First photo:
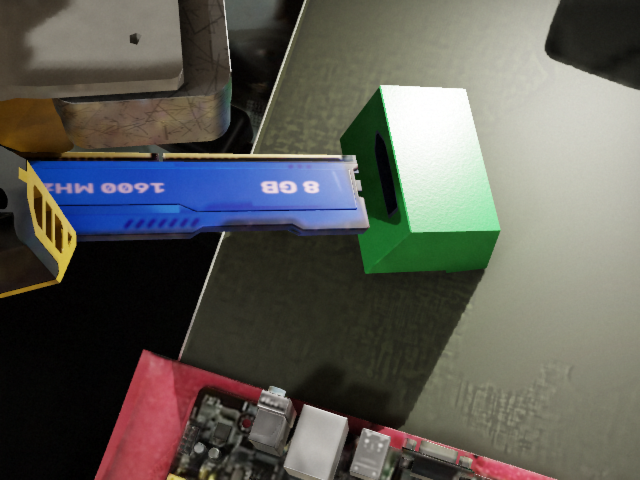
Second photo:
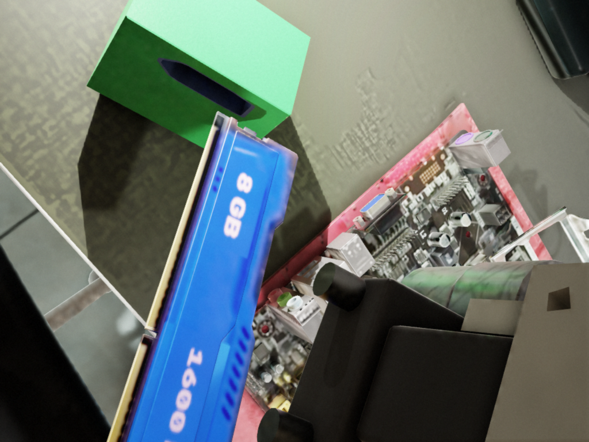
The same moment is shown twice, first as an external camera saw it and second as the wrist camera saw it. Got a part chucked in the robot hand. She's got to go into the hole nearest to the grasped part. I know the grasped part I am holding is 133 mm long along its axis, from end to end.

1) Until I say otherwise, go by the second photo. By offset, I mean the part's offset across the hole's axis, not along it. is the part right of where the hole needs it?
yes
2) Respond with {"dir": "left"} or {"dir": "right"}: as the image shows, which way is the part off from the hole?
{"dir": "right"}
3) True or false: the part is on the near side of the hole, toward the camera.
True
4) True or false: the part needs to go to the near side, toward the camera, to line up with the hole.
False
